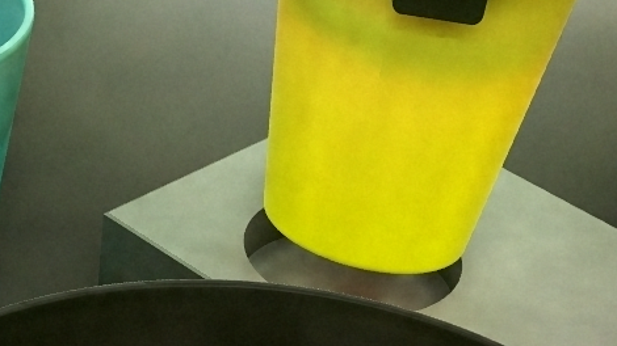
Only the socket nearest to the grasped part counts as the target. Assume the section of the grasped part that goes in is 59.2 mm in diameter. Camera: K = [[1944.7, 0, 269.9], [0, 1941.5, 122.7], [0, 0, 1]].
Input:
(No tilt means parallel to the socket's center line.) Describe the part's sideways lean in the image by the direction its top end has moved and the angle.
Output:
Right, 4°
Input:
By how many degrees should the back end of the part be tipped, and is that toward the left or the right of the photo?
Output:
4°, toward the left.
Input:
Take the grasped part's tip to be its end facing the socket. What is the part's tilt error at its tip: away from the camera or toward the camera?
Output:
The tip is off by 9° toward the camera.
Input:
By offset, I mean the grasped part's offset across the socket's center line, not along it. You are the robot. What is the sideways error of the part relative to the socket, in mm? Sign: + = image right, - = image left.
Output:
+1.8 mm
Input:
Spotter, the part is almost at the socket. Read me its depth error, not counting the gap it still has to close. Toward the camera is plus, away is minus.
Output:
-2.5 mm
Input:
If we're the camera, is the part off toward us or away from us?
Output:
away from us
